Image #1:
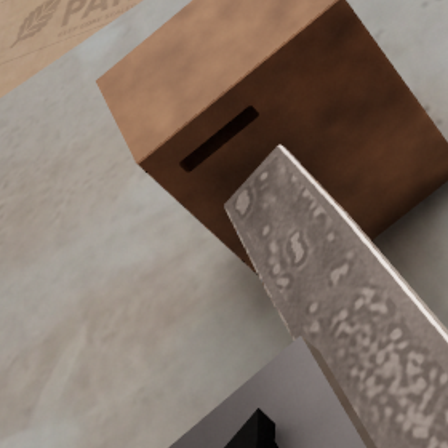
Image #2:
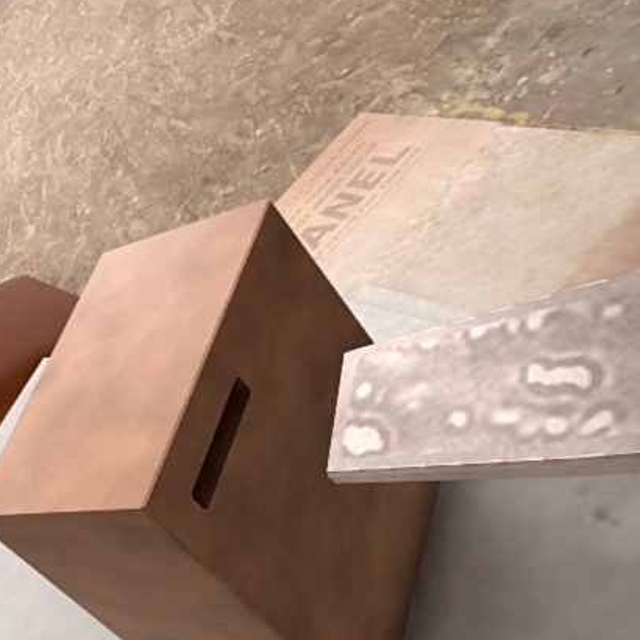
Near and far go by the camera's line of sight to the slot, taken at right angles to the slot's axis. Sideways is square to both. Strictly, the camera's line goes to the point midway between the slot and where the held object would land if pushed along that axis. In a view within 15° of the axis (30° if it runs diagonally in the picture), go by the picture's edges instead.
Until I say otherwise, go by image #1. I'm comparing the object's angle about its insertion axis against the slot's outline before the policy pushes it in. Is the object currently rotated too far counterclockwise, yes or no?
Yes.
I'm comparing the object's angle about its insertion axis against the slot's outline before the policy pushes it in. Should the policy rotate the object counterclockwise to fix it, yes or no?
No.
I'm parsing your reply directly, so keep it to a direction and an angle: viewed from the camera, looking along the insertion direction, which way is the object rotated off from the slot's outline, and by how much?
counterclockwise 10°
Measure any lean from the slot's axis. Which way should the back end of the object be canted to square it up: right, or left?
It should be canted left.
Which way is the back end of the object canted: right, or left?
It's canted right.
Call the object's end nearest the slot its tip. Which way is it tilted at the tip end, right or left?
left
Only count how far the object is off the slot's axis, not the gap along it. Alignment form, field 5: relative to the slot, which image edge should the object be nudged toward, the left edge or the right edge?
Left edge
